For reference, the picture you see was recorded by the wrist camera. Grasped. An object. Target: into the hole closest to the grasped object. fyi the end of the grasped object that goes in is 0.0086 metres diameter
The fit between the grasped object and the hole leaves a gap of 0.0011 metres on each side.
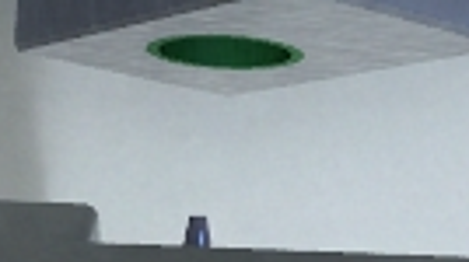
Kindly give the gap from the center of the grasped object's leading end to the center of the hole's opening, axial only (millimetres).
13.6 mm
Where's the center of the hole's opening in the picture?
(225, 52)
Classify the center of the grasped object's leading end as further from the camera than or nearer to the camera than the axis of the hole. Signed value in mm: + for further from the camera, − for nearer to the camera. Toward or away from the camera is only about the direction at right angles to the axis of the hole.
-1.9
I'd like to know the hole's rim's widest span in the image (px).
134 px
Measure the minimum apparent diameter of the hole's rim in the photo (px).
29 px
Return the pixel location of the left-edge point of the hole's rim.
(157, 49)
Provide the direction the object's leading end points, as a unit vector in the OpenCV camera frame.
[0.03, -1.00, -0.07]
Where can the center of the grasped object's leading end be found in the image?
(198, 216)
